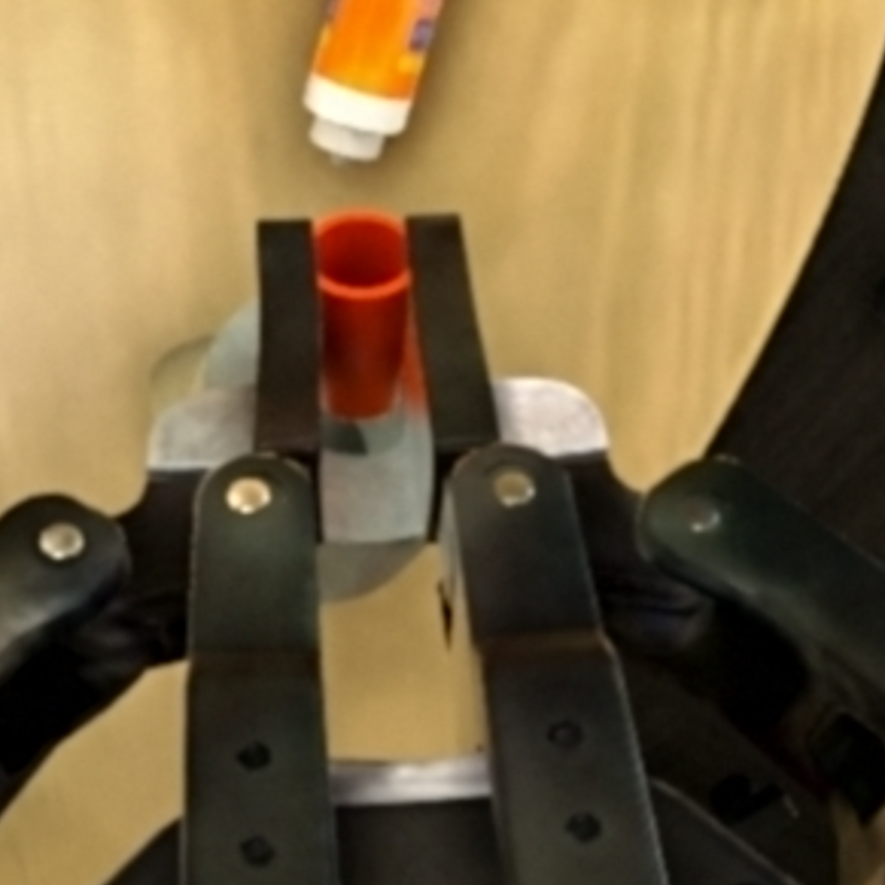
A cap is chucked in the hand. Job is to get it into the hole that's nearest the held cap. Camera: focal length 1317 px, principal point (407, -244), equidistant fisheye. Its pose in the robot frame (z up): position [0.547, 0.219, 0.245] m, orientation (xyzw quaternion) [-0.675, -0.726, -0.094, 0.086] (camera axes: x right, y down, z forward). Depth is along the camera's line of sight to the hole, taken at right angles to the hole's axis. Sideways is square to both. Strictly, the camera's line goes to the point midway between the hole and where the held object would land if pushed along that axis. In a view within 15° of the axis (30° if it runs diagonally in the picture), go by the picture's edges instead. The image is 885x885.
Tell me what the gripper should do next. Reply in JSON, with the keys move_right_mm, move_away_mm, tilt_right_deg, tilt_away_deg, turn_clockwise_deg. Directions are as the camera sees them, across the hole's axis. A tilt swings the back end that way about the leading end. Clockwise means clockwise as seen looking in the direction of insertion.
{"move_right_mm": 0.2, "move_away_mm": -0.5, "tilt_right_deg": 19, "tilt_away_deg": -1, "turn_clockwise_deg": 0}

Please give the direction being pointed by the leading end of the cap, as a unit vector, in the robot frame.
[0.92, 0.13, -0.38]

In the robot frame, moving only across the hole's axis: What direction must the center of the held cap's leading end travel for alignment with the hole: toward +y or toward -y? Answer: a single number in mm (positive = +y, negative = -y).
-0.1

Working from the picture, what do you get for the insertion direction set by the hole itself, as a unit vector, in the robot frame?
[0.81, -0.13, -0.57]

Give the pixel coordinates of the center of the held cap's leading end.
(358, 392)

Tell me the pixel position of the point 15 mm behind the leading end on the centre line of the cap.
(360, 320)

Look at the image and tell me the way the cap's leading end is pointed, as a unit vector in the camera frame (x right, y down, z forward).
[-0.03, 0.92, 0.40]

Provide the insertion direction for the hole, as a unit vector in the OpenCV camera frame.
[-0.33, 0.79, 0.52]

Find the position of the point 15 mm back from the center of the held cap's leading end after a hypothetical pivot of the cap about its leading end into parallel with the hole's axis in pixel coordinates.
(394, 339)
